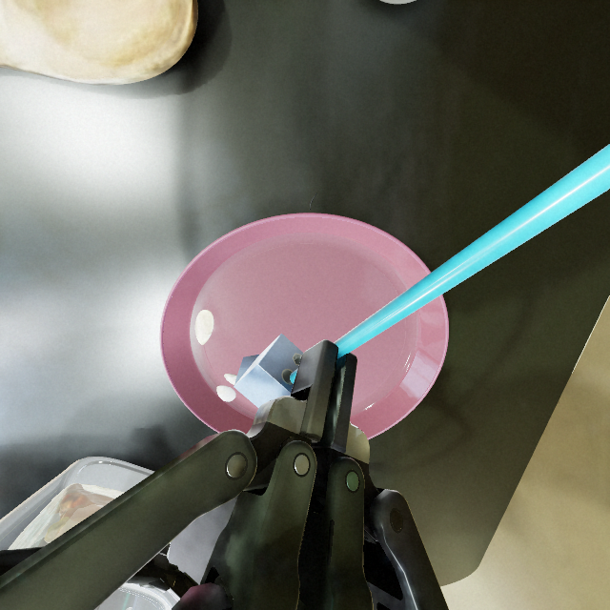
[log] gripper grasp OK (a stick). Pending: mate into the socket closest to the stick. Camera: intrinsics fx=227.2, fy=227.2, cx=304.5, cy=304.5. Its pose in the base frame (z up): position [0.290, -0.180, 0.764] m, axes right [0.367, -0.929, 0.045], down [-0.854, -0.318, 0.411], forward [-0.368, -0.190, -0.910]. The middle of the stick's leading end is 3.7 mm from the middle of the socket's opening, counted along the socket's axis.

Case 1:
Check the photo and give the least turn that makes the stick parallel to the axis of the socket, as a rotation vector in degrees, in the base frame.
[2, 3, -2]
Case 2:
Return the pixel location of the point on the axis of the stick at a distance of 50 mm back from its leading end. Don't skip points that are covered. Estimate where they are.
(355, 337)
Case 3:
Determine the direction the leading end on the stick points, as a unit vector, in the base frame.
[-0.90, 0.19, -0.39]
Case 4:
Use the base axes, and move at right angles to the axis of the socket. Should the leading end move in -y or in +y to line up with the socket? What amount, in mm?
+y, 2.0 mm
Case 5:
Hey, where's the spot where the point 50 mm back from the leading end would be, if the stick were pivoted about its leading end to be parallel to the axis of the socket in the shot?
(358, 333)
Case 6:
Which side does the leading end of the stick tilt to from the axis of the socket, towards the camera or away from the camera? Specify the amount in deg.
Away, 4°
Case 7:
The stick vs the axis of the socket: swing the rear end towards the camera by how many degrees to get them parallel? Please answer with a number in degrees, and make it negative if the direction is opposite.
-4
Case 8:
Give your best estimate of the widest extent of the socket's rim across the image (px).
14 px
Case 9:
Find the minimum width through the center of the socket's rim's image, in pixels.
11 px
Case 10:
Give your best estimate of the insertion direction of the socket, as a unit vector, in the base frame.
[-0.92, 0.23, -0.33]
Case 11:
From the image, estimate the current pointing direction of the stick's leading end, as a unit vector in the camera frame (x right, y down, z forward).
[-0.53, 0.55, 0.65]
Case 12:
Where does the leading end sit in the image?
(294, 378)
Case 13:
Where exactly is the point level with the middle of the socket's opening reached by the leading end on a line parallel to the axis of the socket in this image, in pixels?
(291, 381)
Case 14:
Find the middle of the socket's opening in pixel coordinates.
(288, 376)
